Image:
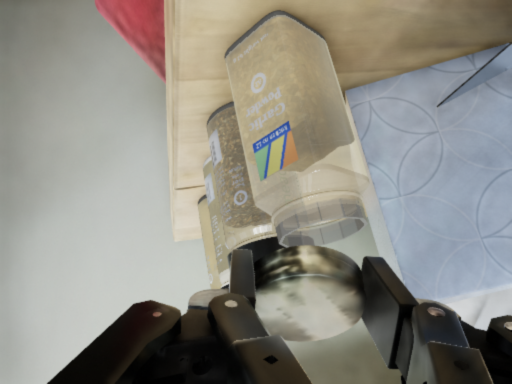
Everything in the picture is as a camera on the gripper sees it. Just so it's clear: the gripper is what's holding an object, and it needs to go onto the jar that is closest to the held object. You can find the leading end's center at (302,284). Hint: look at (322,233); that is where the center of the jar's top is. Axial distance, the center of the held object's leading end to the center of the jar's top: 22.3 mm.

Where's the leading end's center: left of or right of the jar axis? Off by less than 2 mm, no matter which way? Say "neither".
left
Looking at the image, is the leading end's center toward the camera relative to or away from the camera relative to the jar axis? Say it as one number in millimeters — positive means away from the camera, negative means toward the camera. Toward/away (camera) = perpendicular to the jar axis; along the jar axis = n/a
-18.8
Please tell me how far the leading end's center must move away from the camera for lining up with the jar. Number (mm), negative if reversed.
+18.8
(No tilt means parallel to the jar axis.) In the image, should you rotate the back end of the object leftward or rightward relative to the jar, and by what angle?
Rightward, 5°
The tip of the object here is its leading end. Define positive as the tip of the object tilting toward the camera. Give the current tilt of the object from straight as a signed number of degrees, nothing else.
-27
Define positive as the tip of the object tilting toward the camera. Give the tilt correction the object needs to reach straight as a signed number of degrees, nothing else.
27
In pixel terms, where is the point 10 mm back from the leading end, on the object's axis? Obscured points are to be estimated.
(305,307)
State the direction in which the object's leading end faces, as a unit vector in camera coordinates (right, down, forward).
[-0.01, -0.67, 0.74]
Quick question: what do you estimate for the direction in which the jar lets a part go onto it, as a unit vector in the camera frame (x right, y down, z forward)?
[-0.18, -0.91, 0.38]
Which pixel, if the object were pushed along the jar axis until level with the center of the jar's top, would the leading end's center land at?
(290,228)
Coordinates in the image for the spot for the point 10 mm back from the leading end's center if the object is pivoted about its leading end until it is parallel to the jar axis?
(308,311)
